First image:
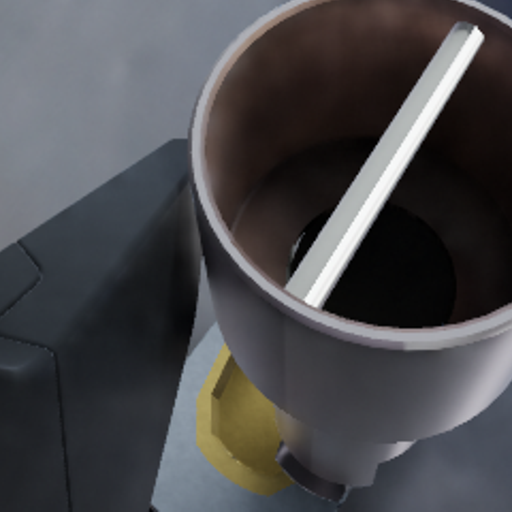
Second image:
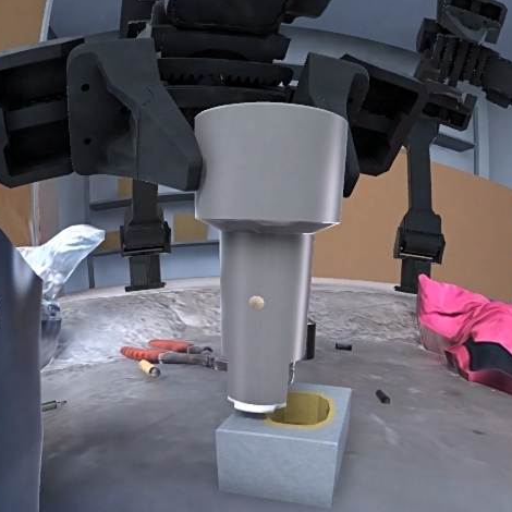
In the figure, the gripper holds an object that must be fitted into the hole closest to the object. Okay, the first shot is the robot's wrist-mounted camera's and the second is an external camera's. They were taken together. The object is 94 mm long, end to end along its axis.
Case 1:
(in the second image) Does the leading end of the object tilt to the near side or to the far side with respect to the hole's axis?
far side
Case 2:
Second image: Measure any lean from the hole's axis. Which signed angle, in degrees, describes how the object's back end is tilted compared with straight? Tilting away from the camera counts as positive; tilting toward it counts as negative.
-10°
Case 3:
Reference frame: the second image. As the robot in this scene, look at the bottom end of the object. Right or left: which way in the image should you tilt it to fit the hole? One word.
right
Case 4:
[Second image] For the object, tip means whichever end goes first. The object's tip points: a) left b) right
a
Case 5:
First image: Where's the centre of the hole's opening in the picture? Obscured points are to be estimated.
(286, 375)
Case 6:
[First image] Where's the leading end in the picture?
(349, 402)
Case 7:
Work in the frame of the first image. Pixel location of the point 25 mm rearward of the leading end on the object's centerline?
(357, 358)
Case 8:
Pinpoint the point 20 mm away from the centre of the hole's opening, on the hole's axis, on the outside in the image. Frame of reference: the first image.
(280, 360)
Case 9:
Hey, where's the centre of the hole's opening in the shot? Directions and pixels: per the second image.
(298, 407)
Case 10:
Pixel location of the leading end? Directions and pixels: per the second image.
(262, 392)
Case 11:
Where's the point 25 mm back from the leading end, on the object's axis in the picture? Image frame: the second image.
(264, 327)
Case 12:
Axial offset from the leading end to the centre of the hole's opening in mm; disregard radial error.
5.3 mm
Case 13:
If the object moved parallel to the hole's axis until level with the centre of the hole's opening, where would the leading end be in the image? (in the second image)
(262, 406)
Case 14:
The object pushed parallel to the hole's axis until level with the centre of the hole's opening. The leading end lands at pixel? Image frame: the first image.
(349, 405)
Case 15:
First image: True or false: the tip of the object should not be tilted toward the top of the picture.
False
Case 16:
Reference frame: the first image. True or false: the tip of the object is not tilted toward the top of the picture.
True
